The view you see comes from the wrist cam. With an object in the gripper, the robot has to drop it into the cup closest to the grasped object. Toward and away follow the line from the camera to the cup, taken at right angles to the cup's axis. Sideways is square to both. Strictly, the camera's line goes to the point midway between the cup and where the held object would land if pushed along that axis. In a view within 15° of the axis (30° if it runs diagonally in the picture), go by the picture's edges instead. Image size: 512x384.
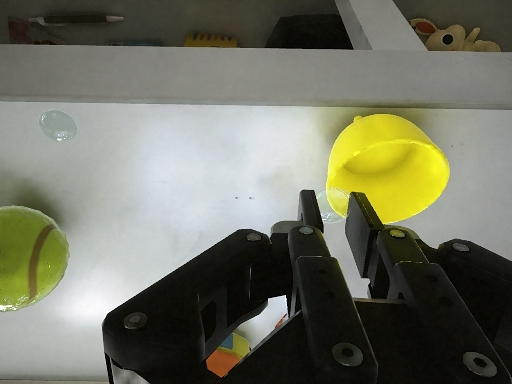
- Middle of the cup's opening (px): (386, 186)
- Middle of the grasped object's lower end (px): (330, 201)
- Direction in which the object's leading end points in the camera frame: [0.05, -0.60, 0.80]
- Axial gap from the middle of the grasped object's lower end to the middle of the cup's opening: 14.8 mm
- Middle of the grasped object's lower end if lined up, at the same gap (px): (393, 208)
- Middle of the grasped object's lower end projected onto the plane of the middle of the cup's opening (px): (326, 179)
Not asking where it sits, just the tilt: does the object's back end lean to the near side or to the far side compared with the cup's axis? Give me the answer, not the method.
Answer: Near side
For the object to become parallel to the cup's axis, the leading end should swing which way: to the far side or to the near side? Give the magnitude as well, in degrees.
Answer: 8° to the near side
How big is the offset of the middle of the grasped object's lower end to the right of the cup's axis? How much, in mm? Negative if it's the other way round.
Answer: -26.7
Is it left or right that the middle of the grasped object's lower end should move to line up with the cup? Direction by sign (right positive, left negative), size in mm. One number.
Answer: 26.7
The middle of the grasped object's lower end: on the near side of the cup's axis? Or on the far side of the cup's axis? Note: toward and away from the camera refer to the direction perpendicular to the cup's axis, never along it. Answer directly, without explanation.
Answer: Near side
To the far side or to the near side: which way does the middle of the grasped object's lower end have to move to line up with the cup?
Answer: Far side
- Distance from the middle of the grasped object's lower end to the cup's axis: 30.5 mm
